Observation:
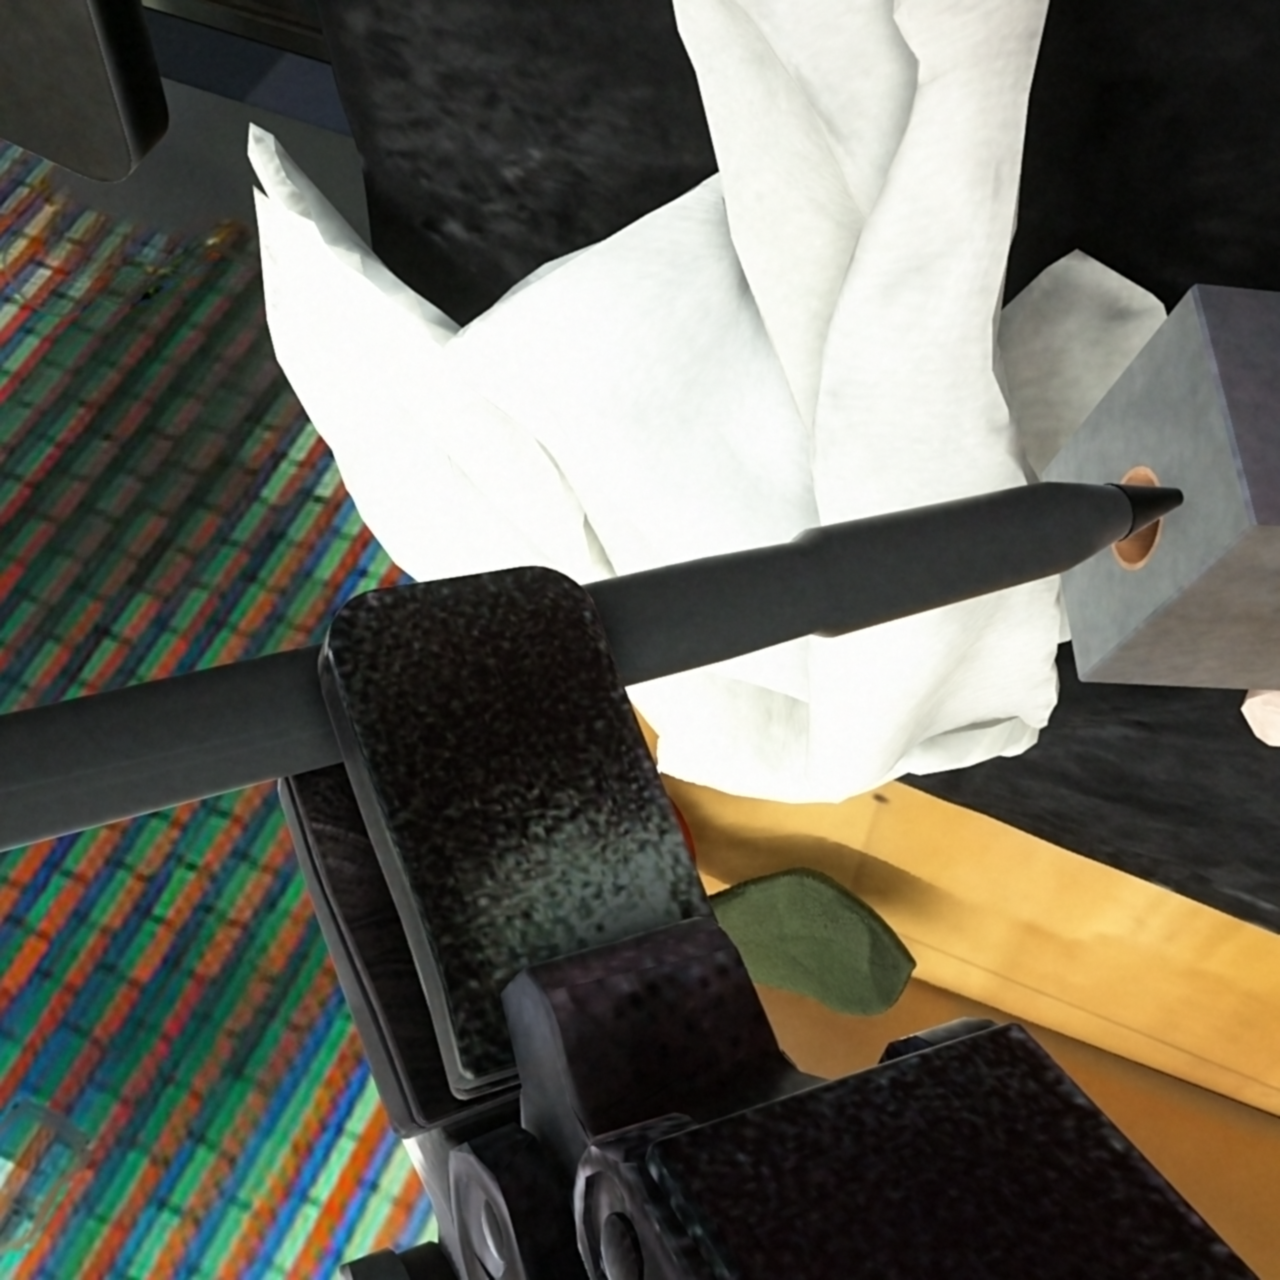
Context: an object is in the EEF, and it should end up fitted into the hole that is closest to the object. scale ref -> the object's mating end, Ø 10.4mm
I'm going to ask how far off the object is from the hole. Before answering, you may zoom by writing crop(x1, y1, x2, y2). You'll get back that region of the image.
crop(750, 200, 1280, 730)
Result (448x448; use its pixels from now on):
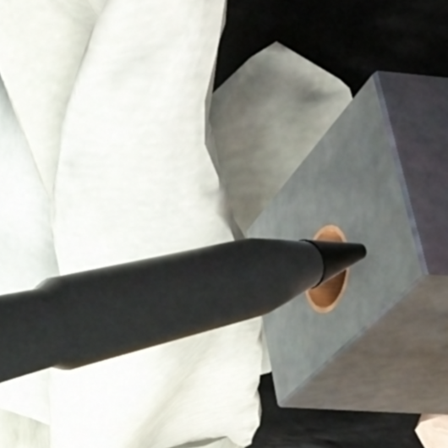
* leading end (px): (360, 251)
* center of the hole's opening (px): (325, 269)
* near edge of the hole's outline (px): (346, 270)
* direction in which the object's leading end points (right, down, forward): [0.87, -0.22, 0.43]
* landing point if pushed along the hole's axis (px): (416, 255)
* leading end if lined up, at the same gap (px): (276, 265)
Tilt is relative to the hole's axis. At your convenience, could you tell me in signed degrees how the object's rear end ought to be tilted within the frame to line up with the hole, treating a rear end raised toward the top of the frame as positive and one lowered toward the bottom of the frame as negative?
+13.0°
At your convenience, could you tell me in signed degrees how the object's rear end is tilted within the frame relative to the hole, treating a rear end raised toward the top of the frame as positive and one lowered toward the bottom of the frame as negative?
-13.0°
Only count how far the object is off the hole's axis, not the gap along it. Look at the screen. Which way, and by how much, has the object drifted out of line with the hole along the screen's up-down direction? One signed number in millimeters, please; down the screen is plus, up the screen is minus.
-3 mm
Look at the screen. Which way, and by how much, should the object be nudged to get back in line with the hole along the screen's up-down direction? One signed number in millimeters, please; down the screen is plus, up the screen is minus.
+3 mm
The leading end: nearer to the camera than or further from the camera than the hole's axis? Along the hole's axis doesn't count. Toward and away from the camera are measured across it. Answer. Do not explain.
nearer
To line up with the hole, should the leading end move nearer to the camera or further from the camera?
further
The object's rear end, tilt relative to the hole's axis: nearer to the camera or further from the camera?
nearer
